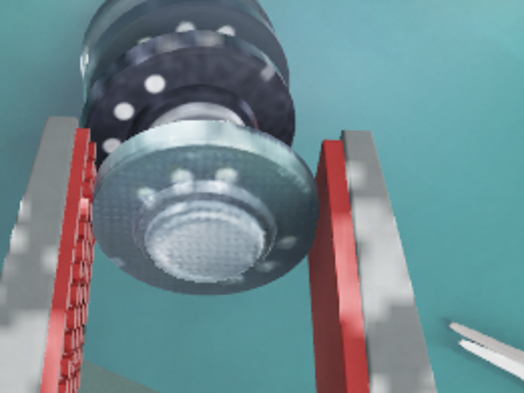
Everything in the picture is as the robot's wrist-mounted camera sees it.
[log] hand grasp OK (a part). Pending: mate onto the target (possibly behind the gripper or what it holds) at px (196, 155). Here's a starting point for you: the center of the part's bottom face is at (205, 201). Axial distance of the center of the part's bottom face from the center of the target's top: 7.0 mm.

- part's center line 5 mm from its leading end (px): (204, 225)
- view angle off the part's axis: 47 degrees
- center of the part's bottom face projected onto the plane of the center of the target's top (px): (196, 176)
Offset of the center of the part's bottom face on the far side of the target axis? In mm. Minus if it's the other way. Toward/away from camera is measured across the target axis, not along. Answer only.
+4.0
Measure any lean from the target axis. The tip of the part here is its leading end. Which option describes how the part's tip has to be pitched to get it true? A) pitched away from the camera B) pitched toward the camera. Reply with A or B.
A
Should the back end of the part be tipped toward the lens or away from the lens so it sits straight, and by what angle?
Toward the lens, 6°
